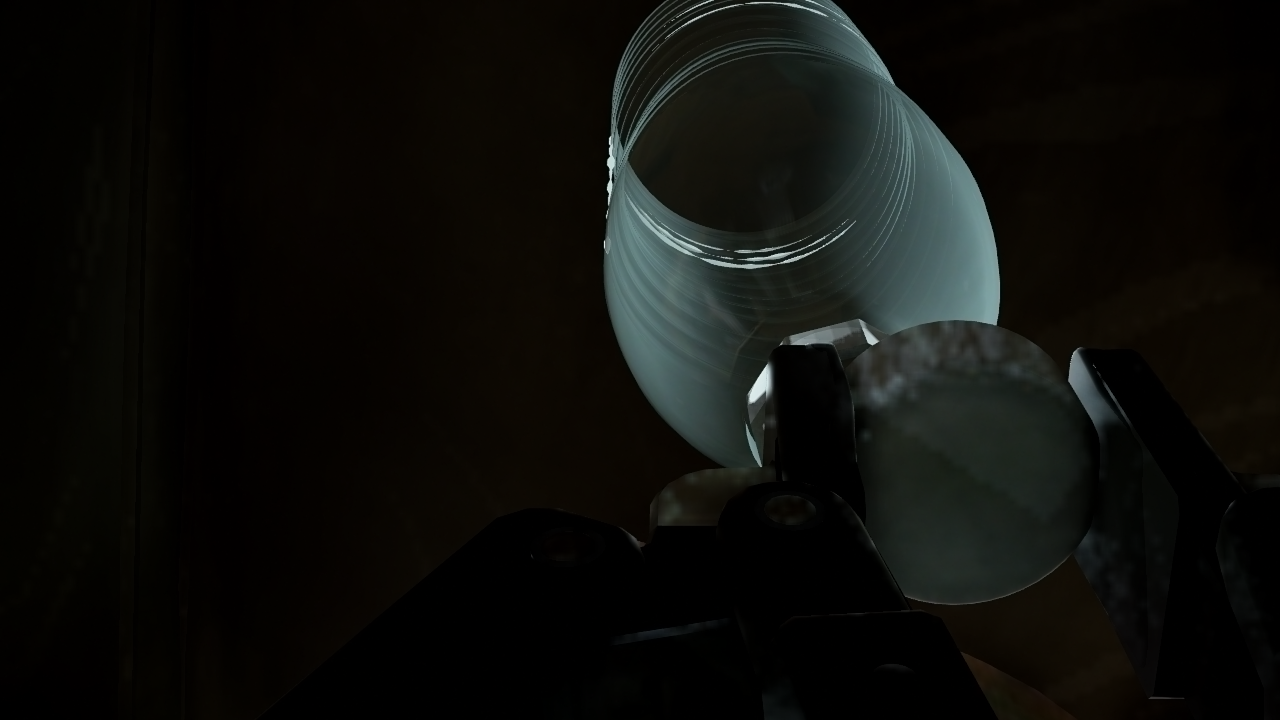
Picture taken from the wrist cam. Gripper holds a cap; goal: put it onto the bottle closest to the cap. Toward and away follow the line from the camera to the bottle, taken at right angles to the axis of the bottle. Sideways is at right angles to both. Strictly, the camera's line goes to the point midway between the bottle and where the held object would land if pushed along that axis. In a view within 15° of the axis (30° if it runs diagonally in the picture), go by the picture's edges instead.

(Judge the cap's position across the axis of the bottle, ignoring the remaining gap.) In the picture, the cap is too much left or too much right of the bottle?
Too much right
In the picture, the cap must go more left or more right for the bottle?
More left
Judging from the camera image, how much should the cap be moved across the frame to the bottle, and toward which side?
10 mm toward the left
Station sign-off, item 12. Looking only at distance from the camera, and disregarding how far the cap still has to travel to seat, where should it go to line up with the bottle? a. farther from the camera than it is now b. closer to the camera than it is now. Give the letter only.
a
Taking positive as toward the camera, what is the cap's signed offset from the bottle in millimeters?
+3 mm
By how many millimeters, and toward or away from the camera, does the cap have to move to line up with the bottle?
3 mm away from the camera.
